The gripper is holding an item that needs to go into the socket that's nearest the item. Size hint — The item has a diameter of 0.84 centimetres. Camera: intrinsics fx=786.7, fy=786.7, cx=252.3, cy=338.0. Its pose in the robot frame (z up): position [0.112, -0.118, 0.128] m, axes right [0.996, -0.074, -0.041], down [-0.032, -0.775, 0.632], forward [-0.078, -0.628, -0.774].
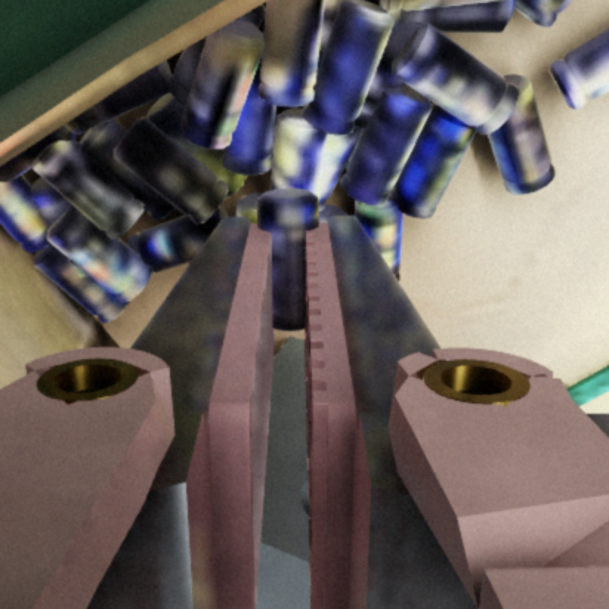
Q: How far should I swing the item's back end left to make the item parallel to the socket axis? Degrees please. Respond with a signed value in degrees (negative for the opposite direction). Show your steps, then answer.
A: Leading end at (290, 322)
10 mm back along its center line: (288, 254)
If it were straight, that would be at (289, 263)
The difference has a component of 1.2 px left
At about 7.41 px/mm, that's 1.2 / 7.41 = 0.2 mm
Its back end leans asin(0.2 / 10) = 1° that way, so its leading end points right
Final answer: -1
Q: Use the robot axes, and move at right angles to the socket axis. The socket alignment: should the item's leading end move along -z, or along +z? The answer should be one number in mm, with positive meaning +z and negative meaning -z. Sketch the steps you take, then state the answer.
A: Move right ≈ 7.4 mm, along [1.00, -0.03, 0.03]
Move farther from the camera ≈ -4.4 mm, along [0.03, 0.00, -1.00]
z: 7.4 × 0.03 + -4.4 × -1.0 = 4.6 mm
Final answer: 4.6
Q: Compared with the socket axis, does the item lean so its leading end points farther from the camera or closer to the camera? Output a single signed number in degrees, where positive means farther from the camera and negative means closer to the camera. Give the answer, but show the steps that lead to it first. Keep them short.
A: If it were straight, the item would be seen about 52° from end-on
It's seen about 69° from end-on
Its back end leans 69 - 52 = 17° farther from the camera, so its leading end points closer to the camera
Final answer: -17
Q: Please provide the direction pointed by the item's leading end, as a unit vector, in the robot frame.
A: [-0.02, -0.96, 0.28]
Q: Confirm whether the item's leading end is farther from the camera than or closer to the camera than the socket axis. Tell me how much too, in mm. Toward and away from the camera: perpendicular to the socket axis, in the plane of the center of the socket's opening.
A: farther, 4.4 mm
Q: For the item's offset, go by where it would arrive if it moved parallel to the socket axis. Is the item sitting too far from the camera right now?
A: Yes
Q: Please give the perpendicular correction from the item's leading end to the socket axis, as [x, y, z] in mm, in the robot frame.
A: [7.2, -0.2, 4.7]
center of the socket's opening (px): (337, 496)
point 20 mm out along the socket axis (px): (340, 408)
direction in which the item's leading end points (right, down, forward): [0.04, 0.92, 0.38]
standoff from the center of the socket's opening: 32.3 mm
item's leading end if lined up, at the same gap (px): (343, 343)
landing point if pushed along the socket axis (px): (292, 474)
